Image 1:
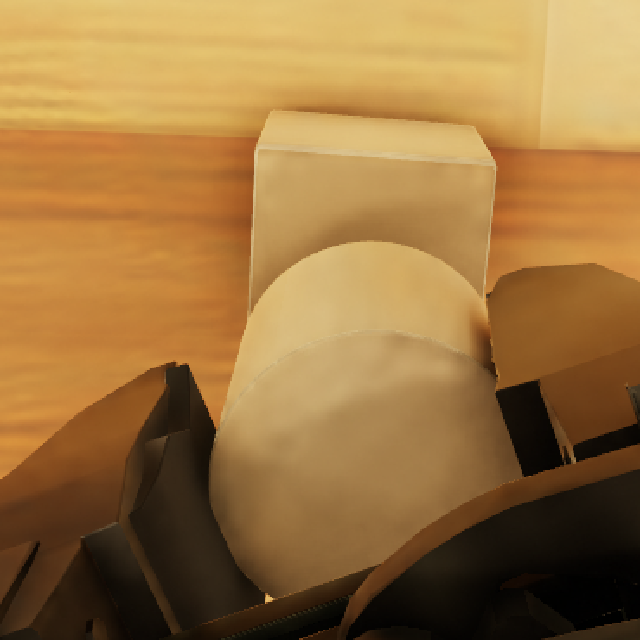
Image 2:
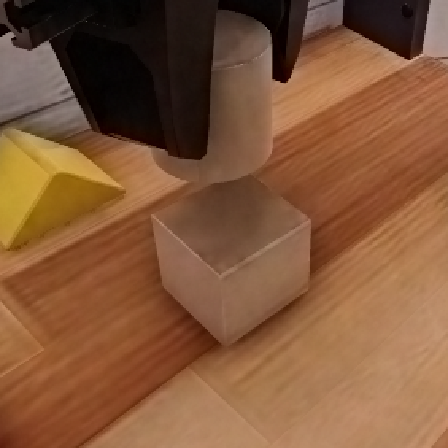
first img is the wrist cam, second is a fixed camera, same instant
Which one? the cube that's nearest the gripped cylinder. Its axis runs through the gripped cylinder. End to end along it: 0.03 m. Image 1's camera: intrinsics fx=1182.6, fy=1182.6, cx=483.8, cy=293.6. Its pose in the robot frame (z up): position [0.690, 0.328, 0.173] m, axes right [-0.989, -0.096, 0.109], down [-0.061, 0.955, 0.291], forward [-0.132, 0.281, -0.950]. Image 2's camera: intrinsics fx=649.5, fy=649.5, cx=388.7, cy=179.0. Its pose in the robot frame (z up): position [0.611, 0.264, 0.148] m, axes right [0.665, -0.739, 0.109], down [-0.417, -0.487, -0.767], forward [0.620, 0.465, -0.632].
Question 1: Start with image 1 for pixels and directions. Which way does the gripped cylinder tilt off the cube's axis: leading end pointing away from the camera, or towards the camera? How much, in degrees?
0°

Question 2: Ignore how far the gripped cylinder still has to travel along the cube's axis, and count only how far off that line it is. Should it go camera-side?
Yes.
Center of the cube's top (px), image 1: [370, 268]
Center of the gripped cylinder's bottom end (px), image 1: [371, 365]
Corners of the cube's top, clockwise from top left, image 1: [253, 143], [499, 162], [477, 383], [244, 371]
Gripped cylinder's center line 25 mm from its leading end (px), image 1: [374, 462]
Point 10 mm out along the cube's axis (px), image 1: [371, 291]
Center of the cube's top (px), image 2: [232, 215]
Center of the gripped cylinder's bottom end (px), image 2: [213, 146]
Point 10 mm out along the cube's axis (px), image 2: [230, 186]
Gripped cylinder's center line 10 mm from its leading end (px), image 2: [210, 112]
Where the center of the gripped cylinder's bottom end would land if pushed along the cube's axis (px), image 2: [217, 205]
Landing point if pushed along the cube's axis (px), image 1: [368, 312]
